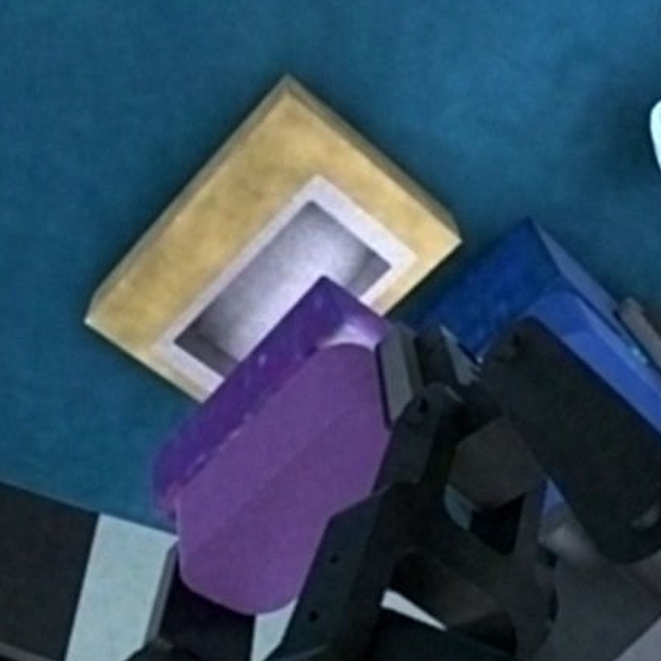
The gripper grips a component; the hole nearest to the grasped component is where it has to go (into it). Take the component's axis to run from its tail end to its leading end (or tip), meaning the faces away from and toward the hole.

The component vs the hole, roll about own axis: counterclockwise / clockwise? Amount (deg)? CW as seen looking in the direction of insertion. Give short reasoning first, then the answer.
Across its leading end, its midline runs from [200, 487] to [374, 310]
Matched to the hole, that would run from [200, 487] to [374, 311]
So it's rolled about 0°
Final answer: 0°
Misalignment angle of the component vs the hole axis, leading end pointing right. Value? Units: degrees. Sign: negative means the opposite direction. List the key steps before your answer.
Leading end at [283, 404]
30 mm back along its center line: [303, 490]
If it were straight, that would be at [282, 493]
The difference has a component of 20.7 px right
At about 4.9 px/mm, that's 20.7 / 4.9 = 4.2 mm
Its tail end leans asin(4.2 / 30) = 8° that way, so its leading end points left
Final answer: -8
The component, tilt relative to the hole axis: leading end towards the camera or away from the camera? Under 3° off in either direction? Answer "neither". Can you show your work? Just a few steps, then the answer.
Leading end at [283, 404]
30 mm back along its center line: [303, 490]
If it were straight, that would be at [282, 493]
The difference has a component of 2.4 px towards the camera
At about 3.57 px/mm, that's 2.4 / 3.57 = 0.7 mm
Its tail end leans asin(0.7 / 30) = 1° that way, so its leading end points away from the camera
Final answer: neither
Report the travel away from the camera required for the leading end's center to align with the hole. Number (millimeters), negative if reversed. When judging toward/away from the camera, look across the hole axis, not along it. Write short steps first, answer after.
Leading end at [283, 404], hole at [279, 305]
Gap along the axis ≈ 59.7 mm
Pushed straight in, it lands at [283, 279]
Its miss has a component of 26.1 px towards the camera
Scale that way ≈ 2.97 px/mm
Offset = 26.1 / 2.97 = 8.8 mm
Final answer: 8.8
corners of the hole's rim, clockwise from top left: [310, 198], [393, 266], [252, 398], [171, 342]
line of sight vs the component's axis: 37°
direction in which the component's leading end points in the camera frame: [-0.08, -0.48, 0.87]
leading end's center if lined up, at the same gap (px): [278, 434]
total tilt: 8°
